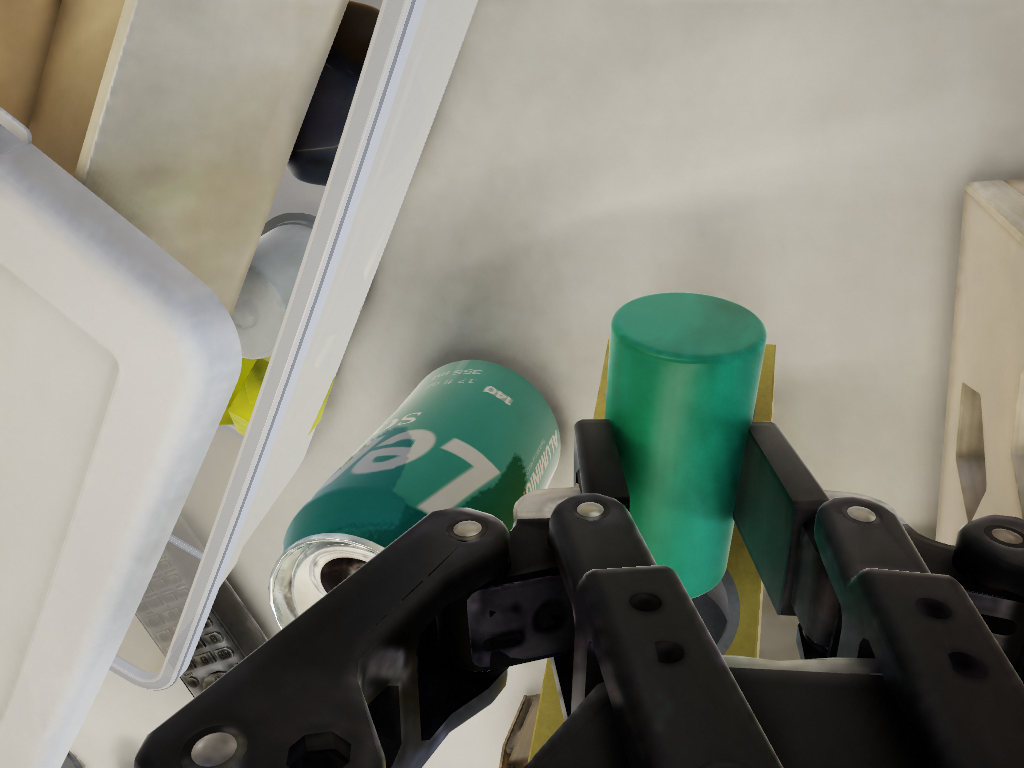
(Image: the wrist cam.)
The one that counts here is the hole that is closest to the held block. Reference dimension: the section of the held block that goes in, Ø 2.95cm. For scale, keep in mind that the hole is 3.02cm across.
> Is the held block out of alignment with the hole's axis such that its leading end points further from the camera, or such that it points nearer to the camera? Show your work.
Leading end at [660, 556]
50 mm back along its center line: [681, 365]
If it were straight, that would be at [635, 451]
The difference has a component of 89.2 px further from the camera
At about 4.51 px/mm, that's 89.2 / 4.51 = 19.8 mm
Its back end leans asin(19.8 / 50) = 23° that way, so its leading end points nearer to the camera
=> Nearer

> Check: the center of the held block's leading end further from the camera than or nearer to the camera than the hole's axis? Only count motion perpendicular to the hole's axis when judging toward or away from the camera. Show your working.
Leading end at [660, 556], hole at [664, 605]
Gap along the axis ≈ 18.5 mm
Pushed straight in, it lands at [667, 584]
Its miss has a component of 19.9 px further from the camera
Scale that way ≈ 4.0 px/mm
Offset = 19.9 / 4.0 = 5.0 mm
=> Further

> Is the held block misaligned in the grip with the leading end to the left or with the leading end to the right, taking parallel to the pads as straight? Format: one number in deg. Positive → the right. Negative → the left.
1

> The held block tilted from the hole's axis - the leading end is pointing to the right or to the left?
Left
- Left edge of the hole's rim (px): [603, 618]
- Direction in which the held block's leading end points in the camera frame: [0.01, 0.86, 0.51]
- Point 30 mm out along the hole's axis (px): [652, 559]
